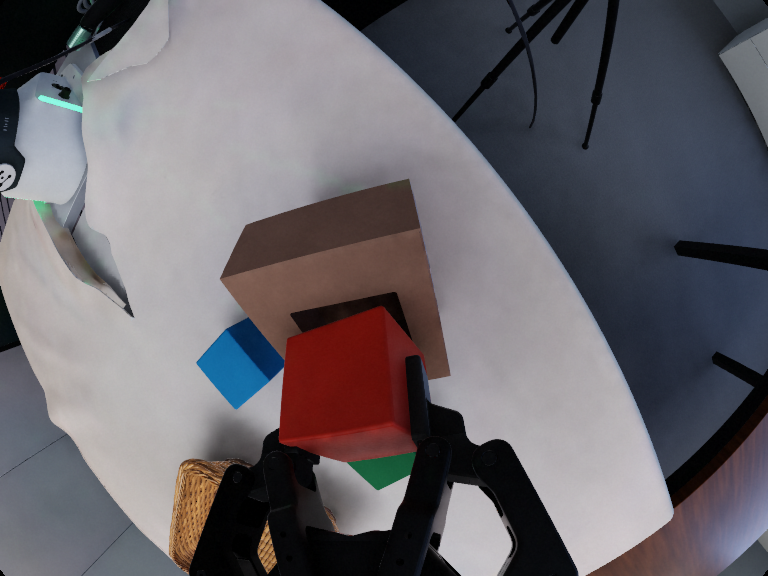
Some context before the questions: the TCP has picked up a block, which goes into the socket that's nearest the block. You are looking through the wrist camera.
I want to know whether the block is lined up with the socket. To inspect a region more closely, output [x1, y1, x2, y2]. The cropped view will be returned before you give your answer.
[210, 260, 470, 520]
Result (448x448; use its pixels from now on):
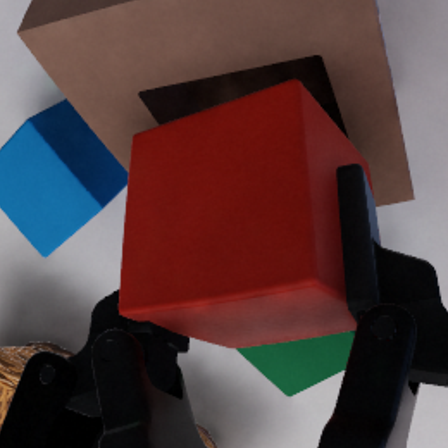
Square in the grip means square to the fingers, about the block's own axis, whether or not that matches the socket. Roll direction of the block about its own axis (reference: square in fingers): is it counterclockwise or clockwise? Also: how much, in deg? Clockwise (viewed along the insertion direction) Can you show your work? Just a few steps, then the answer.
Across its leading end, its midline runs from (183, 171) to (338, 123)
Square in the fingers, that would run from (175, 164) to (342, 131)
So it's rolled about 10° counterclockwise
Answer: 10° counterclockwise
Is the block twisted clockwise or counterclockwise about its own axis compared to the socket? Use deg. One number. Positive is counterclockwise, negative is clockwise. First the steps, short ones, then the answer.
Across its leading end, its midline runs from (183, 171) to (338, 123)
Matched to the socket, that would run from (175, 163) to (343, 132)
So it's rolled about 11° counterclockwise
Answer: 11
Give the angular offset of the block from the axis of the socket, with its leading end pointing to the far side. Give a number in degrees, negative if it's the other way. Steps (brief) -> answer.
If it were straight, the block would be seen about 54° from end-on
It's seen about 60° from end-on
Its rear end leans 60 - 54 = 6° to the far side, so its leading end points to the near side
Answer: -6
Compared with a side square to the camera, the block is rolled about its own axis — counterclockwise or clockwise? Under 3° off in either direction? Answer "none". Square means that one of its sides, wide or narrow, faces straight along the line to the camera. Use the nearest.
Counterclockwise
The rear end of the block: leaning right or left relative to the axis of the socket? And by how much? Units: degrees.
2° right
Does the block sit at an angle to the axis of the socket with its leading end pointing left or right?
Left
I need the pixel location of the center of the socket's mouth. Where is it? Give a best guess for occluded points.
(254, 132)
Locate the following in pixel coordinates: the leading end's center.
(256, 149)
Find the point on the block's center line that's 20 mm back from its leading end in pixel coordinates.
(258, 215)
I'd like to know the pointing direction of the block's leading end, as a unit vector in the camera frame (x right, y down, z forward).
[-0.07, -0.76, 0.65]
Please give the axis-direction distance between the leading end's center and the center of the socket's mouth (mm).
6.1
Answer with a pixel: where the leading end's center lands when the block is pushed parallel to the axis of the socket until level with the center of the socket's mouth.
(256, 132)
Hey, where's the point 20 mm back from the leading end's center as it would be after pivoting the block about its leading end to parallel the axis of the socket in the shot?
(255, 212)
